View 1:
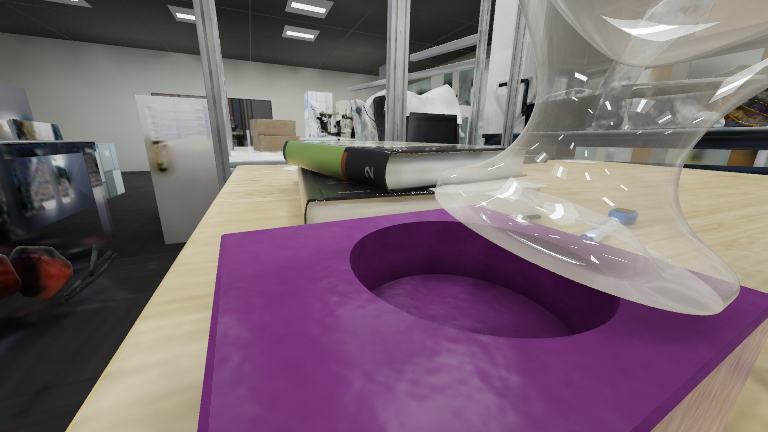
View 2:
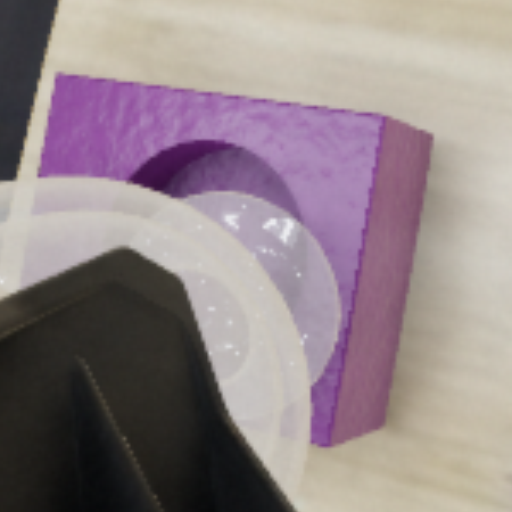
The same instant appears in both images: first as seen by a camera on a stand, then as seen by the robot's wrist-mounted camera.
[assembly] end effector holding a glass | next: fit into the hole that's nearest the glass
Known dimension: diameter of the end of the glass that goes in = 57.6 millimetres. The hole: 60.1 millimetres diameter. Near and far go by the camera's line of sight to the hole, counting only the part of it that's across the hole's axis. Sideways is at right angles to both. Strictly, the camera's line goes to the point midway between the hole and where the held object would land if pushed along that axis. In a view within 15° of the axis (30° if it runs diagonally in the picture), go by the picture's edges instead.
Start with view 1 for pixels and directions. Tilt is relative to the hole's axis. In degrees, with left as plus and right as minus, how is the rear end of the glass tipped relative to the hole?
-14°

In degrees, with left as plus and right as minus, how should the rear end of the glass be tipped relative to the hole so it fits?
+14°

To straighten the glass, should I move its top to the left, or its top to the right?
Top to the left

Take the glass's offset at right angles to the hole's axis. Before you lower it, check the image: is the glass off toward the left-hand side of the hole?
No
